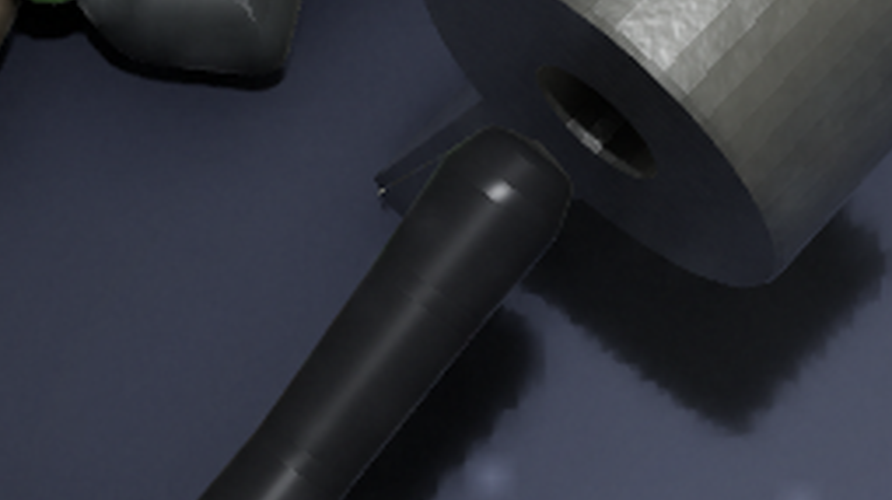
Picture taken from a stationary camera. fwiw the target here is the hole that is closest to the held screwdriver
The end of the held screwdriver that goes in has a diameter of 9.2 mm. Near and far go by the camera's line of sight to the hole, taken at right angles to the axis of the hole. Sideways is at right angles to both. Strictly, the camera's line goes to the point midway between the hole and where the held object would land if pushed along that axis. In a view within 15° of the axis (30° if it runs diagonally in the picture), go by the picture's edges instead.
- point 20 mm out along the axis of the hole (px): (396, 334)
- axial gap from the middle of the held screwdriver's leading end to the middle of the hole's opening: 3 mm

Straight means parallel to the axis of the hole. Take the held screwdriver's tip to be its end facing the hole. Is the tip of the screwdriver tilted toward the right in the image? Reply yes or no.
no

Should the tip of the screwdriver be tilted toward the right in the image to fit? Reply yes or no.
yes
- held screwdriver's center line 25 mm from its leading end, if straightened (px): (291, 407)

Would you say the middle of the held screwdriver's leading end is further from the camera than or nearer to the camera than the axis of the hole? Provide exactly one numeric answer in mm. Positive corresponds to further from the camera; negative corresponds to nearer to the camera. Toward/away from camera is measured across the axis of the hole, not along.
+4
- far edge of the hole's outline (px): (579, 139)
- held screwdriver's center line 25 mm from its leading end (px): (318, 438)

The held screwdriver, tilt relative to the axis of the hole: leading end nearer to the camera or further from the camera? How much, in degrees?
nearer, 16 deg
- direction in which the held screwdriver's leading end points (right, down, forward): [0.60, -0.80, 0.04]

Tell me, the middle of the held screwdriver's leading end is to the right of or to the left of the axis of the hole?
left

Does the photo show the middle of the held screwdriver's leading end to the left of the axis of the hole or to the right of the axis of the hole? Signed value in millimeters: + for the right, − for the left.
-2
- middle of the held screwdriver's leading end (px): (541, 143)
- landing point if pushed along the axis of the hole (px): (565, 117)
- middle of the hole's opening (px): (596, 122)
